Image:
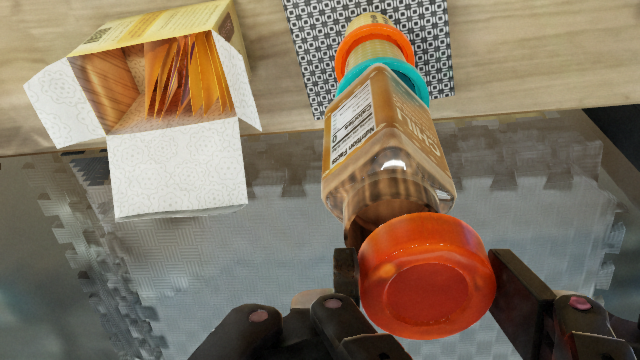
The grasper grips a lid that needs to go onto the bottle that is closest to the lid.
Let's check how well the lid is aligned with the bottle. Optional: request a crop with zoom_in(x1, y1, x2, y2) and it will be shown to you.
zoom_in(260, 70, 550, 360)
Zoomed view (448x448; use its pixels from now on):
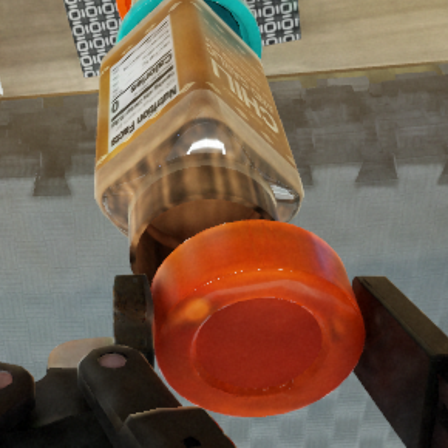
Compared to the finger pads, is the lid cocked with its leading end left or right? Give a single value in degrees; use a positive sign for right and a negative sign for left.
0
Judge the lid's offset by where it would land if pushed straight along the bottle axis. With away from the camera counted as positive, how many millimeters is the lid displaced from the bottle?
3 mm
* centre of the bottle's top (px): (206, 257)
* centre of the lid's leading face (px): (247, 299)
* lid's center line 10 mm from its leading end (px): (255, 331)
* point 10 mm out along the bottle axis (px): (210, 286)
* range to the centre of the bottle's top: 18.1 cm
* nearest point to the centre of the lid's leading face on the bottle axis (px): (212, 295)
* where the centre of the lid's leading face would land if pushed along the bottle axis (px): (240, 260)
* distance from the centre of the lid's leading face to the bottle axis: 0.8 cm
